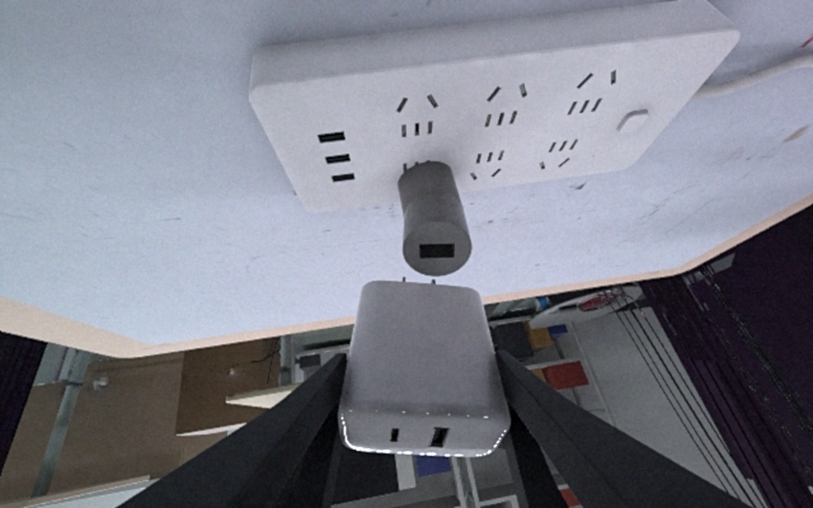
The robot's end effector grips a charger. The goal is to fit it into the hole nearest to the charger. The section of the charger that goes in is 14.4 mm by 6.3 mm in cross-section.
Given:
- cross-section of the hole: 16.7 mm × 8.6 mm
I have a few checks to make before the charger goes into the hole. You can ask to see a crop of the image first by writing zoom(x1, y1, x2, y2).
zoom(330, 200, 500, 370)
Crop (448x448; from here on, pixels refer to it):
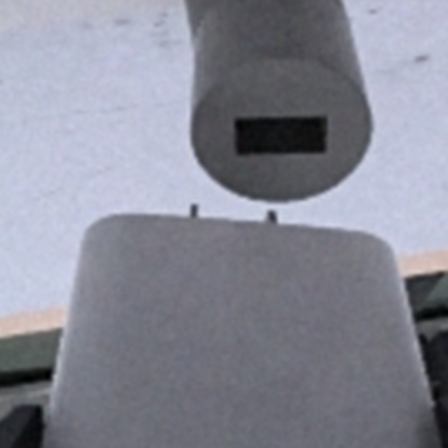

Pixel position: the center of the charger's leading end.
(231, 213)

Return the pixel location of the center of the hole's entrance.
(280, 135)

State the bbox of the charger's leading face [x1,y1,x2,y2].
[188, 198, 275, 227]

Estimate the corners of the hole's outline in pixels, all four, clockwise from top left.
(233, 118), (328, 115), (326, 153), (235, 155)

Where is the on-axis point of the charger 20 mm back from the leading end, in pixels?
(233, 301)

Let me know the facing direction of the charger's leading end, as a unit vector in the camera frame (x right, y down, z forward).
[0.01, -0.61, 0.79]

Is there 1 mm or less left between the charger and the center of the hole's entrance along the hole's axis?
no

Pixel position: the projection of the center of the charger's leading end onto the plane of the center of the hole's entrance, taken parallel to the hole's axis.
(231, 159)

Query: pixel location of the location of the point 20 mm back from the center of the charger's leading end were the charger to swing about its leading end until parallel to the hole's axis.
(232, 302)

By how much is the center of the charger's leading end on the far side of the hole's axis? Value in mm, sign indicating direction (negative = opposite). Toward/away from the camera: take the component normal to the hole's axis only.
4.9

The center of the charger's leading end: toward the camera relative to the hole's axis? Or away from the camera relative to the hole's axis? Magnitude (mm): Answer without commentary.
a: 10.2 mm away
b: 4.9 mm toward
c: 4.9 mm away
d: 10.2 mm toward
c

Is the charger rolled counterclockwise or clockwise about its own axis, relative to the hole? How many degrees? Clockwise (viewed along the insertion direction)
clockwise, 8.5°
